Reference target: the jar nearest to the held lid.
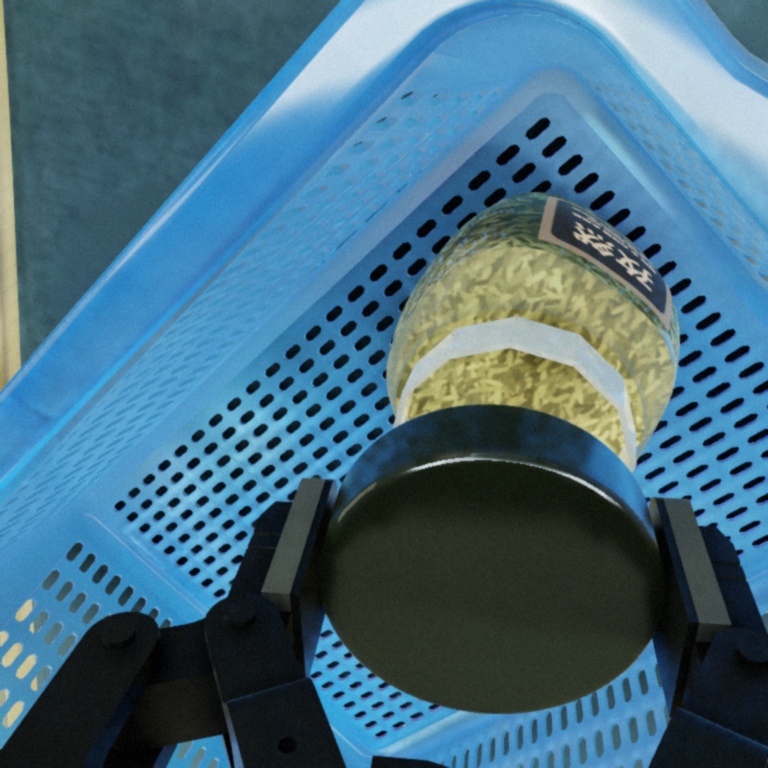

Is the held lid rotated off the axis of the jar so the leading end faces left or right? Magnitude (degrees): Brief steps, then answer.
Leading end at [488, 537]
10 mm back along its center line: [487, 570]
If it were straight, that would be at [481, 569]
The difference has a component of 6.4 px right
At about 5.22 px/mm, that's 6.4 / 5.22 = 1.2 mm
Its rear end leans asin(1.2 / 10) = 7° that way, so its leading end points left
Answer: Left, 7 degrees
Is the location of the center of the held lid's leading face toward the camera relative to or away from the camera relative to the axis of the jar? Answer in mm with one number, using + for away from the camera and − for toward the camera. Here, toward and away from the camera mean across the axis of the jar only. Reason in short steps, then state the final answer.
Leading end at [488, 537], jar at [508, 453]
Gap along the axis ≈ 31.2 mm
Pushed straight on, it lands at [506, 454]
Its miss has a component of 2.2 px away from the camera
Scale that way ≈ 3.54 px/mm
Offset = 2.2 / 3.54 = 0.6 mm
Answer: 0.6
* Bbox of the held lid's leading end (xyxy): [333, 402, 650, 651]
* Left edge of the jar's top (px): [390, 426]
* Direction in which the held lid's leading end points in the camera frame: [0.12, -0.48, 0.87]
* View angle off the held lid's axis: 39 degrees
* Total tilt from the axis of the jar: 7 degrees
